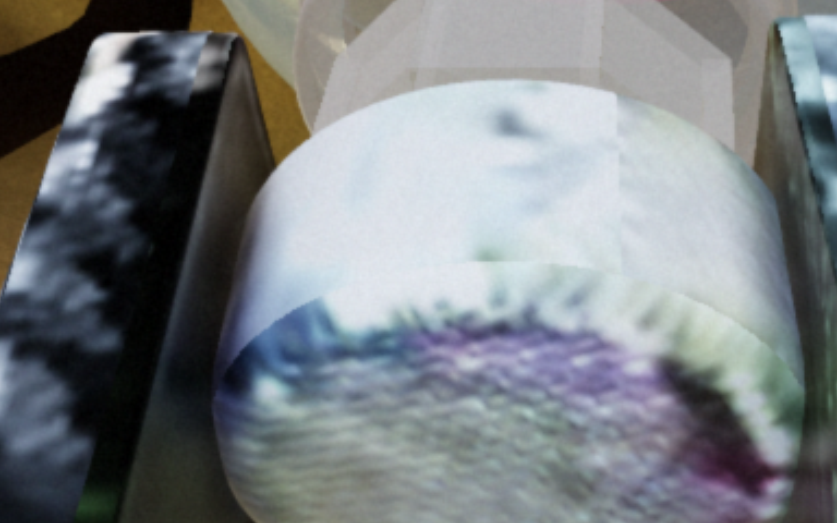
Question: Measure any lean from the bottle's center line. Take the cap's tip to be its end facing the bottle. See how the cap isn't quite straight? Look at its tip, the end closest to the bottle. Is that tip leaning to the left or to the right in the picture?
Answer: Left
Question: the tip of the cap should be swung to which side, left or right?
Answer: right
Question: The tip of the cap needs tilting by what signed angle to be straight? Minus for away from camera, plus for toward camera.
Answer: +2°
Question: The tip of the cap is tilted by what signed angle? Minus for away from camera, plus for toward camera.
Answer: -2°
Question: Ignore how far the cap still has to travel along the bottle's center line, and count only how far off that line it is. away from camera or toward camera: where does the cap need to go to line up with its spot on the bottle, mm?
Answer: toward camera, 2.6 mm
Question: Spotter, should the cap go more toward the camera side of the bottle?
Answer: Yes
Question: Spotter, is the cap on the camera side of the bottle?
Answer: No
